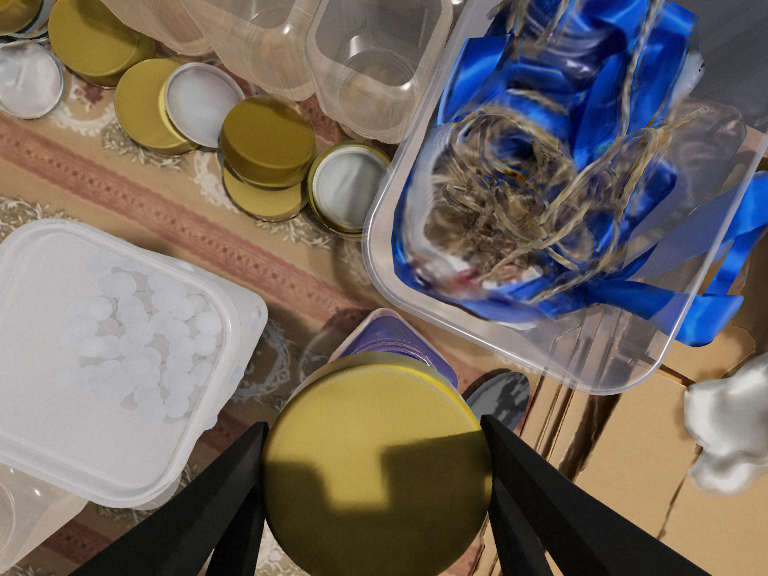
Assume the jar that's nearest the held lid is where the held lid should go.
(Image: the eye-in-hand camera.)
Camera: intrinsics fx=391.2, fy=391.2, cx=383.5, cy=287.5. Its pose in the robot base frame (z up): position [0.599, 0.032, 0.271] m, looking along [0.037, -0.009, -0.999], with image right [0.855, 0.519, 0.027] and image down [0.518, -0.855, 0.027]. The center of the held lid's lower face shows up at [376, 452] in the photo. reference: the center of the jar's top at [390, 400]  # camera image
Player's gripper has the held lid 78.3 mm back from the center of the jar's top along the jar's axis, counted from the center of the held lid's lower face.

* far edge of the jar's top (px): [394, 453]
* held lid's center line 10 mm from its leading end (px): [376, 470]
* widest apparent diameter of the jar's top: 108 px
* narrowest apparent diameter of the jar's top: 105 px
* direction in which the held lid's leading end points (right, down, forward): [-0.02, -0.04, 1.00]
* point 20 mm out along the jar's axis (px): [392, 414]
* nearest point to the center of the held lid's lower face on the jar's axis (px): [402, 487]
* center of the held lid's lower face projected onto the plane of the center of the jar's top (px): [375, 379]
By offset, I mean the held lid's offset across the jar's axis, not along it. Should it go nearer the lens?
No
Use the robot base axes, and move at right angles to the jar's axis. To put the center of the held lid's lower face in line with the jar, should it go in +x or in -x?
+x
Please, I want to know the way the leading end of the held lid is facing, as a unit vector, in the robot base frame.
[-0.01, 0.02, -1.00]
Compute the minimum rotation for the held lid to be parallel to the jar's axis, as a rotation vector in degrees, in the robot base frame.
[-1, 0, 0]
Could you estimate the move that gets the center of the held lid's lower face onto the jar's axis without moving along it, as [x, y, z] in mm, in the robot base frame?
[11.6, -5.0, 0.0]
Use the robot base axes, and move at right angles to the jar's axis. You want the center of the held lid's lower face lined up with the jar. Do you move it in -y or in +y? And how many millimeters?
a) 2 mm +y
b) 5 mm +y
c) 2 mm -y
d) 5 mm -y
d
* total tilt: 1°
